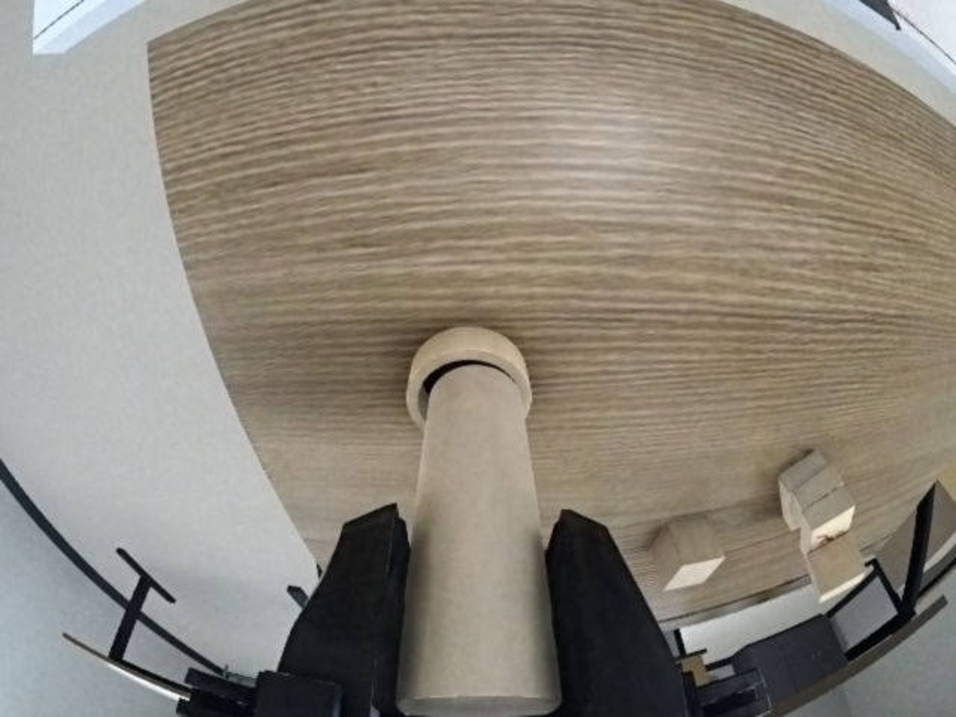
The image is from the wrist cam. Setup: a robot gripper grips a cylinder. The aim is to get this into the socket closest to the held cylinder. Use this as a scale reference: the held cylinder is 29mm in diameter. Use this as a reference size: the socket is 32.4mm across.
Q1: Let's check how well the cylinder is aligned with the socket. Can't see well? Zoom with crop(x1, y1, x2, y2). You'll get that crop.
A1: crop(250, 177, 790, 717)
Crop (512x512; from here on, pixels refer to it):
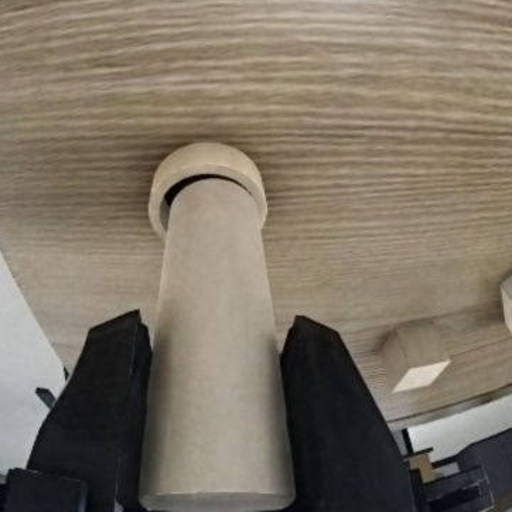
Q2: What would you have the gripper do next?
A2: Shift the cylinder 2.0 mm to the left and 1.9 mm away from the viewer. Then guide it straight in.
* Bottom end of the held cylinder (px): [213, 215]
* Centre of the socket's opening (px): [207, 214]
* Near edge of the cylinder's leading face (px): [213, 178]
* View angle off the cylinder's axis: 37°
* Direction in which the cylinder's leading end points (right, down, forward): [-0.01, -0.51, 0.86]
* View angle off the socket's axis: 39°
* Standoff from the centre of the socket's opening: 2.8 mm
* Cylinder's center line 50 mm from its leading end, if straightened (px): [217, 344]
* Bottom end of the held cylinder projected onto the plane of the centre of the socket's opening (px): [213, 210]
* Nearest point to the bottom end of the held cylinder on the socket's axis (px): [207, 219]
